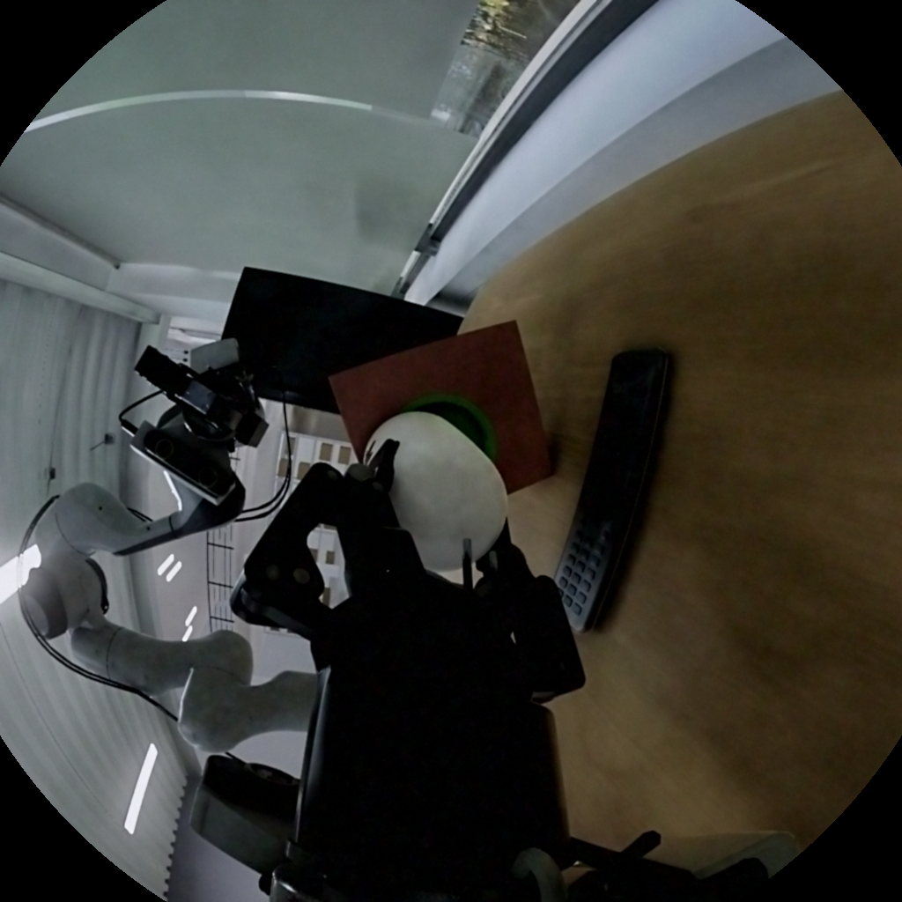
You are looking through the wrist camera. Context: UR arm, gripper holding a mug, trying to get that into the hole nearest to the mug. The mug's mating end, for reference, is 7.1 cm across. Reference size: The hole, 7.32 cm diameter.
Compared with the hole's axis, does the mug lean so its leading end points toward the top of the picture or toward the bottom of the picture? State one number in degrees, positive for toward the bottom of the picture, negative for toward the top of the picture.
-2

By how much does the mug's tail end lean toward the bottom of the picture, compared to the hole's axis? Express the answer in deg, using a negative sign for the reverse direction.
2

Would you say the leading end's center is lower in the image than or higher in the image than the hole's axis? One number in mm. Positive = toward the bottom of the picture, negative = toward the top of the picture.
4.1

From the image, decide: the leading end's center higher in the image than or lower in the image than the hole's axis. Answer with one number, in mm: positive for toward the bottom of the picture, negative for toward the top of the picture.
4.1

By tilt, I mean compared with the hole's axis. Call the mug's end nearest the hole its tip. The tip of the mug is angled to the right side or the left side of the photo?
It is angled to the right side.

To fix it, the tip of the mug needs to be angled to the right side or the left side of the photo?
It needs to be angled to the left side.
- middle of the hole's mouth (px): (440,453)
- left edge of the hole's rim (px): (388,457)
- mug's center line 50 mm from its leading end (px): (428,487)
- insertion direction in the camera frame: [-0.27, -0.21, 0.94]
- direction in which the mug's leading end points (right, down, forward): [-0.23, -0.25, 0.94]
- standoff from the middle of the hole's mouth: 4.0 mm
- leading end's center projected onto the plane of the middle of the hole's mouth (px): (414,461)
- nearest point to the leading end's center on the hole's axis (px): (442,455)
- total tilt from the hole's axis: 3 deg
